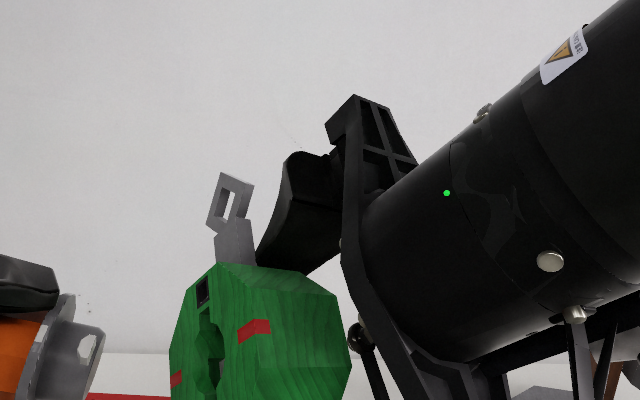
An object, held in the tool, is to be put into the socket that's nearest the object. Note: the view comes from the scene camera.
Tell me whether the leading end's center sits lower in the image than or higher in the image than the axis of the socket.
lower
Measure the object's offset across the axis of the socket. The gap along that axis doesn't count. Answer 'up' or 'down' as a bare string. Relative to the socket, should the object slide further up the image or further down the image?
up
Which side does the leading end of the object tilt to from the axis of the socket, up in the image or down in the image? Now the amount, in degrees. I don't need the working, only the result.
12.0° down
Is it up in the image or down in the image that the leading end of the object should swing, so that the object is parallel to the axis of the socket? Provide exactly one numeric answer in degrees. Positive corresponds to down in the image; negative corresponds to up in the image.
-12.0
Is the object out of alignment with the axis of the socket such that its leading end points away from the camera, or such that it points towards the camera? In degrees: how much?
21.7° towards
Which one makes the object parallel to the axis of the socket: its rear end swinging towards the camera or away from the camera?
towards
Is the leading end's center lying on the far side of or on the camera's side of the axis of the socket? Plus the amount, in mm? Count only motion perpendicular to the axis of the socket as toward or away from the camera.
0.3 mm to the camera's side
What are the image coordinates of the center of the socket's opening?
(207, 358)
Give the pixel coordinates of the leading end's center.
(94, 367)
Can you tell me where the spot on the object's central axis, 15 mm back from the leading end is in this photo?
(45, 357)
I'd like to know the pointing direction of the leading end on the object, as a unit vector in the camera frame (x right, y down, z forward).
[0.93, 0.28, 0.23]
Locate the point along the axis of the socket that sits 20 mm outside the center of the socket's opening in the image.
(155, 358)
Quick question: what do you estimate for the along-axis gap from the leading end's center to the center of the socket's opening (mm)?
39.8
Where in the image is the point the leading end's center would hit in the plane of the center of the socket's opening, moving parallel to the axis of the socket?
(208, 364)
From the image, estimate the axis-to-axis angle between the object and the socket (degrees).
24.6
